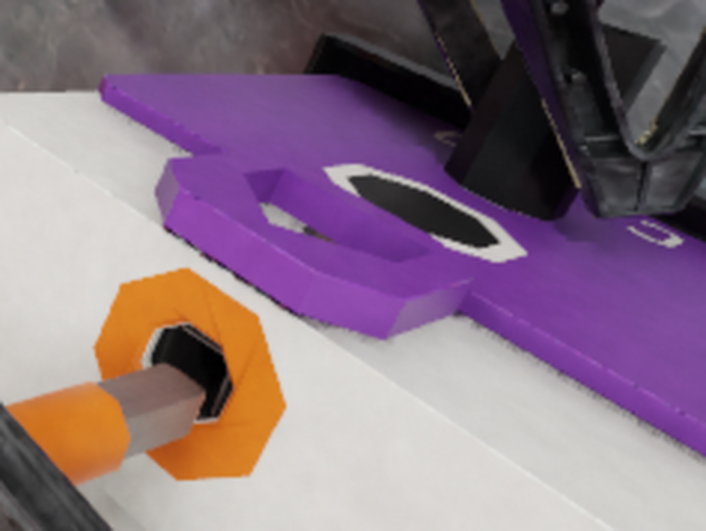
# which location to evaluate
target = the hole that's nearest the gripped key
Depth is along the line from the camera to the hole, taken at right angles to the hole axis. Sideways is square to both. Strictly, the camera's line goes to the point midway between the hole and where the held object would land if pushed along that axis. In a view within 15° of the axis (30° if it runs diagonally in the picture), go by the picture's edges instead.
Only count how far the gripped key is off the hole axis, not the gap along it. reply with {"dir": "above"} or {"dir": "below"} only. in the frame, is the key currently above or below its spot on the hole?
{"dir": "below"}

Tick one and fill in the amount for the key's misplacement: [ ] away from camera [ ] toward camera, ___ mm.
Toward camera, 2.6 mm

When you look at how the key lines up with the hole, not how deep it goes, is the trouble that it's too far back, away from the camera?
No

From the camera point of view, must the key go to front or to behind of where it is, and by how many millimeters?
To behind, 2.6 mm
